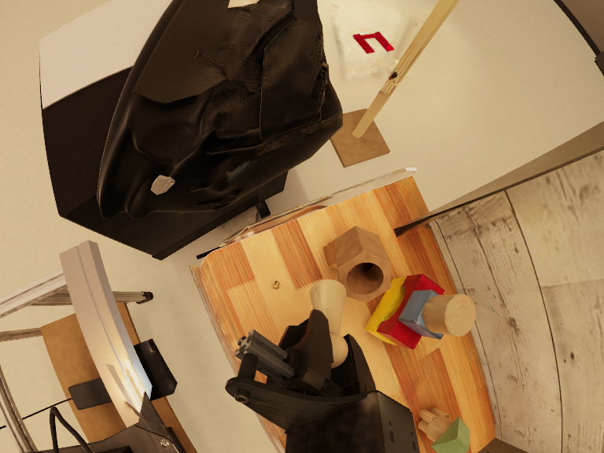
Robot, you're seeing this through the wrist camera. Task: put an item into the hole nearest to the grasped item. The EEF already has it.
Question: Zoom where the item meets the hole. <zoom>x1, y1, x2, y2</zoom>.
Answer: <zoom>230, 220, 410, 400</zoom>
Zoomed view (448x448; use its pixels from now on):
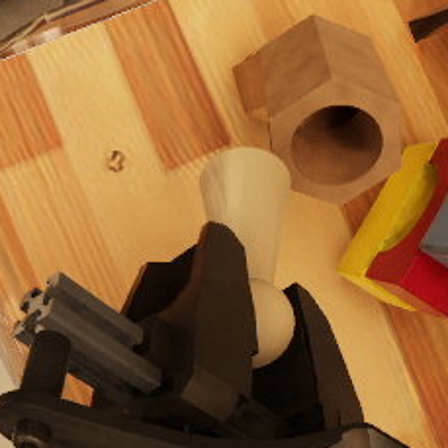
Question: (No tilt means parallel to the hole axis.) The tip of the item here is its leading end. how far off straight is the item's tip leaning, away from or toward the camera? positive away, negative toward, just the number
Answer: -5°
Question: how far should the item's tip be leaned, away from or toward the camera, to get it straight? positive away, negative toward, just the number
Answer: +5°
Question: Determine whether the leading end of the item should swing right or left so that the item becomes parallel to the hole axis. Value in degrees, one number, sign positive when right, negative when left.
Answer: -1
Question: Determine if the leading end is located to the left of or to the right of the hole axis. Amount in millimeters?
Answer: 27 mm left
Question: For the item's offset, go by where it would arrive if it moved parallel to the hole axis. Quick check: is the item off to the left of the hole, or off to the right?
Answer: It's off to the left.
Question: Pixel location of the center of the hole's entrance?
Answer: (336, 146)
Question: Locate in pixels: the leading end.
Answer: (244, 182)
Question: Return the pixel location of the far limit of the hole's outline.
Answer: (341, 184)
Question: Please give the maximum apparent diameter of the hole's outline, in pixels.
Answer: 94
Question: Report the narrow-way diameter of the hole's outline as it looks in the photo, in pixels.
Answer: 79
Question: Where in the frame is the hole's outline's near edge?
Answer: (332, 105)
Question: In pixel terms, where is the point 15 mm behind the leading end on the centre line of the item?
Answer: (245, 219)
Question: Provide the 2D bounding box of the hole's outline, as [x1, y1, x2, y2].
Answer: [290, 105, 383, 185]
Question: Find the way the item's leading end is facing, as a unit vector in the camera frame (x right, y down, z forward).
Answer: [0.06, -0.43, 0.90]
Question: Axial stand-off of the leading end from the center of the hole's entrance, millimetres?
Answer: 16 mm
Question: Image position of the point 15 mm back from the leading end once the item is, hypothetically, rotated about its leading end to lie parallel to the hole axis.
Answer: (245, 216)
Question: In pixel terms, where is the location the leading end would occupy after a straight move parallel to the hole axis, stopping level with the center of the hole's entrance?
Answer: (243, 152)
